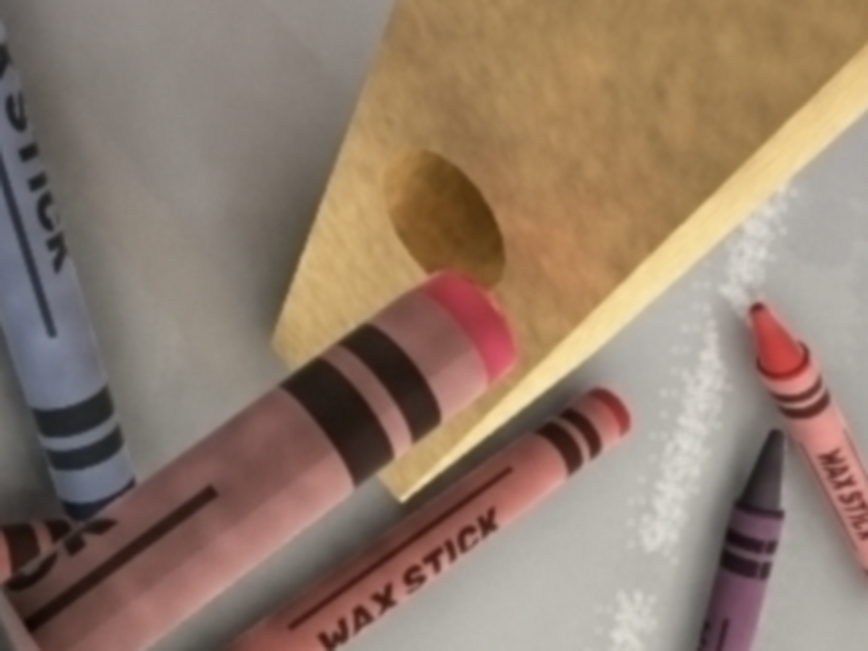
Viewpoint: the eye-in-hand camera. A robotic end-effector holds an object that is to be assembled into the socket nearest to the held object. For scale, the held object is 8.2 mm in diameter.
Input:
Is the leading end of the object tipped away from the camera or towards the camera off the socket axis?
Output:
towards
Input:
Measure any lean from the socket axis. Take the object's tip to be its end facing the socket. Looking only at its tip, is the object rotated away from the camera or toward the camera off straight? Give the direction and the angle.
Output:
Toward the camera, 9°
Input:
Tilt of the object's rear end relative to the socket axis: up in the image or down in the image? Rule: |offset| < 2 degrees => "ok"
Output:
ok
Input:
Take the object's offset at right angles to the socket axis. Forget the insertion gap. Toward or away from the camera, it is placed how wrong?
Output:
Too much toward the camera
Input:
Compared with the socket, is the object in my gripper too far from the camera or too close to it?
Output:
It's too close to the camera.
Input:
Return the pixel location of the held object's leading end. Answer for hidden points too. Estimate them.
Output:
[478, 316]
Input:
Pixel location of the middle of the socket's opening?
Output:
[440, 223]
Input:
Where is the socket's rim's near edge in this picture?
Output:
[480, 191]
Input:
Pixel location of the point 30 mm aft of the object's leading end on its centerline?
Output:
[102, 594]
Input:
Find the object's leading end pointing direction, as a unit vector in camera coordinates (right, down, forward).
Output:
[0.81, -0.56, 0.18]
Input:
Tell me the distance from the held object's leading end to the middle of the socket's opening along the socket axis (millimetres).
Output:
6.2 mm
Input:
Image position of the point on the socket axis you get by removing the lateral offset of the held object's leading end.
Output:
[379, 264]
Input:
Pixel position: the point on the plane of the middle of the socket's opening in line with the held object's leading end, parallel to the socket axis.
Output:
[542, 270]
